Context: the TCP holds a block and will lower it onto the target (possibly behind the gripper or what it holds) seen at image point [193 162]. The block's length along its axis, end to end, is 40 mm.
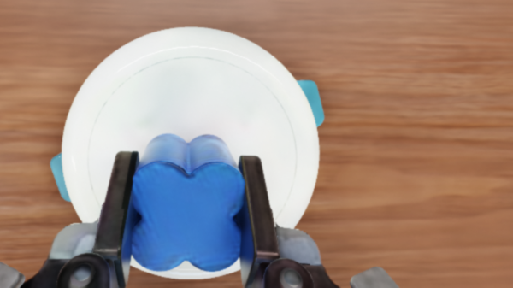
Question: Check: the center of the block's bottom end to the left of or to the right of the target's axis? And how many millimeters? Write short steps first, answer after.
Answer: Leading end at [186, 175], target at [193, 162]
Gap along the axis ≈ 3.3 mm
Pushed straight on, it lands at [186, 172]
Its miss has a component of 7.4 px to the left
Scale that way ≈ 2.26 px/mm
Offset = 7.4 / 2.26 = 3.3 mm
Answer: Left, 3.3 mm
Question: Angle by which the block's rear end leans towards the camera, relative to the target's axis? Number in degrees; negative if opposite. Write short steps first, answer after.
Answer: If it were straight, the block would be seen about 18° from end-on
It's seen about 19° from end-on
Its rear end leans 19 - 18 = 1° further from the camera, so its leading end points nearer to the camera
Answer: -1
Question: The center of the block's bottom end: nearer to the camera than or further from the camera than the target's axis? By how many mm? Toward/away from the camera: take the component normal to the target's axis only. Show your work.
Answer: Leading end at [186, 175], target at [193, 162]
Gap along the axis ≈ 3.3 mm
Pushed straight on, it lands at [186, 172]
Its miss has a component of 9.7 px further from the camera
Scale that way ≈ 2.2 px/mm
Offset = 9.7 / 2.2 = 4.4 mm
Answer: Further, 4.4 mm
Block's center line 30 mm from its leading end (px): [187, 204]
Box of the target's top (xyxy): [66, 37, 314, 278]
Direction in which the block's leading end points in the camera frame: [-0.04, -0.13, 0.99]
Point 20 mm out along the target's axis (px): [195, 176]
